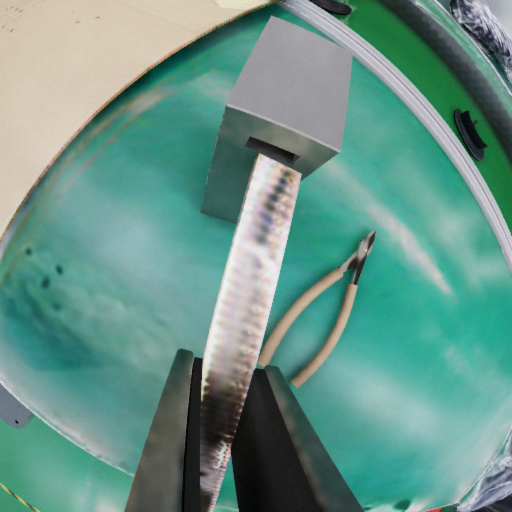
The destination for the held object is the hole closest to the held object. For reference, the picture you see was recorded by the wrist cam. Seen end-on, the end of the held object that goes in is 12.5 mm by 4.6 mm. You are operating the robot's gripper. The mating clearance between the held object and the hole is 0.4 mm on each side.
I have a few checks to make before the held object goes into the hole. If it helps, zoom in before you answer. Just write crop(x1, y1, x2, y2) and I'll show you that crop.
crop(170, 80, 410, 320)
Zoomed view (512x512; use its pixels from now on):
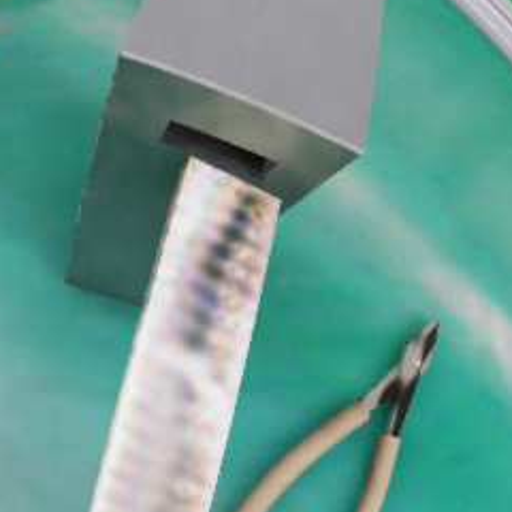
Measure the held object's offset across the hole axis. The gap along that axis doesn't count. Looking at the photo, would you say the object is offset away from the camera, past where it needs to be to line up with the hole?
Yes
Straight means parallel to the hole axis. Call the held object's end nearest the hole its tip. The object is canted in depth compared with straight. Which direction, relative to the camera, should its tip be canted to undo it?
Away from the camera
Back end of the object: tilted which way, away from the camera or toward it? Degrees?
Away from the camera, 4°
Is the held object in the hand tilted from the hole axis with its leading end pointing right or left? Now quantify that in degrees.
1 deg left
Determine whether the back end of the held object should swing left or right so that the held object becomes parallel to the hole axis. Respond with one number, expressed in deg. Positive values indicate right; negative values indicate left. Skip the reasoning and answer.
-1
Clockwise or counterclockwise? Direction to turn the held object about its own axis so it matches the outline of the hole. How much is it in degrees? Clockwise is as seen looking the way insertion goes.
0 deg
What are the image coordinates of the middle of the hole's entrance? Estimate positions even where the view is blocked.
(218, 151)
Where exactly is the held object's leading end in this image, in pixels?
(231, 178)
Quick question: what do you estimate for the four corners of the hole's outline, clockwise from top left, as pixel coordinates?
(170, 120), (278, 163), (260, 180), (159, 141)
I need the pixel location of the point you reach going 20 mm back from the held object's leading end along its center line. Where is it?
(191, 335)
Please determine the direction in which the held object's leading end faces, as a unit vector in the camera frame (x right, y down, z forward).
[0.25, -0.97, 0.05]
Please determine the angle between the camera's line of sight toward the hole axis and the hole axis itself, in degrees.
59
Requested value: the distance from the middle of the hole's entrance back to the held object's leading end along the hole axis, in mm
1.4
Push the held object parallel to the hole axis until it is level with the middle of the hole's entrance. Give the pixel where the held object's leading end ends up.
(234, 169)
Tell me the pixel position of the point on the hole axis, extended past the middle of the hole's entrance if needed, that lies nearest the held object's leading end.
(215, 160)
